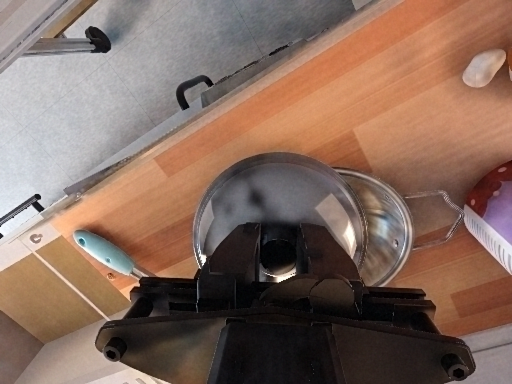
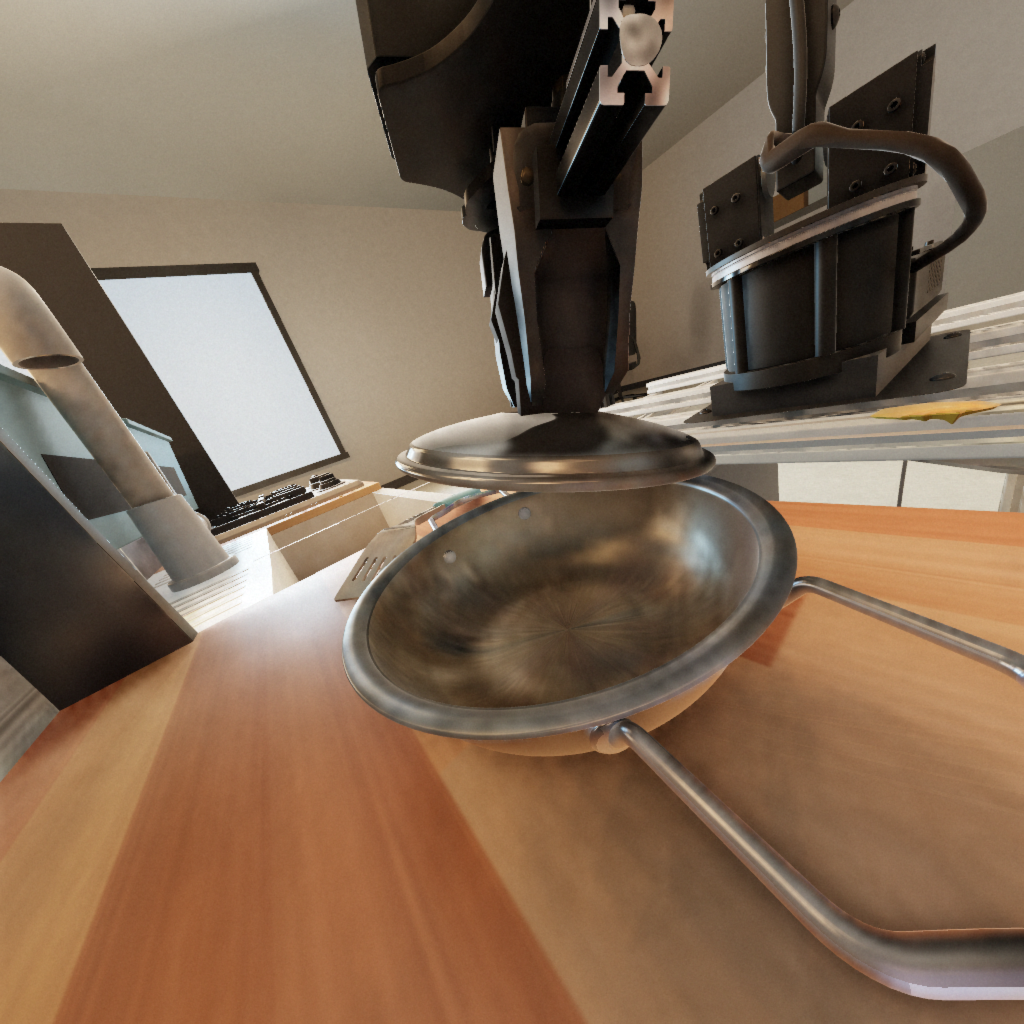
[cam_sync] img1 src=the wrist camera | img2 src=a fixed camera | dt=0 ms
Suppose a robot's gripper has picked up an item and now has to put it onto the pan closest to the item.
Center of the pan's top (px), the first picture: (325, 245)
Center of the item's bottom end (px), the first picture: (278, 239)
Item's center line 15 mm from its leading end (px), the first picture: (278, 249)
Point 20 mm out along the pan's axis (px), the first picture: (330, 269)
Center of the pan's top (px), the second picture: (539, 539)
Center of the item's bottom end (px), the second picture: (547, 456)
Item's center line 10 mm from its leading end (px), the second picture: (547, 423)
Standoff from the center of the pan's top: 13.7 mm
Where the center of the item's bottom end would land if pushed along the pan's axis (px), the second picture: (558, 495)
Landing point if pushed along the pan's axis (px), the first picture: (279, 224)
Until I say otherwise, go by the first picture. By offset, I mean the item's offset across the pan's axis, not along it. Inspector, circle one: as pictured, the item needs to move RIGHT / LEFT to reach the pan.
Right
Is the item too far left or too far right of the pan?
left
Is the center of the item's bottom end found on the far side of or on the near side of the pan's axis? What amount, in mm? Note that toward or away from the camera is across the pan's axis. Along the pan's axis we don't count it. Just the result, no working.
Near side, 16.3 mm
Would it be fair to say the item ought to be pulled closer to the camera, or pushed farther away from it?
pushed
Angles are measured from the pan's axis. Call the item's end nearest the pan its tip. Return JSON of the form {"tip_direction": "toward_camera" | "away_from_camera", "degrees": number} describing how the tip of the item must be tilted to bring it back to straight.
{"tip_direction": "toward_camera", "degrees": 16.1}
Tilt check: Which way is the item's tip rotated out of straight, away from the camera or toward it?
The tip is rotated 16.1° away from the camera.
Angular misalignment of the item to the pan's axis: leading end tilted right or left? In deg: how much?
Left, 2.7°
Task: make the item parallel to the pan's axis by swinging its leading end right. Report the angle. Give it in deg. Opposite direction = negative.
2.7
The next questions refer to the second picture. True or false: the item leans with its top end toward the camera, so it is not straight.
False
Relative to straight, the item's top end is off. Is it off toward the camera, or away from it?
away
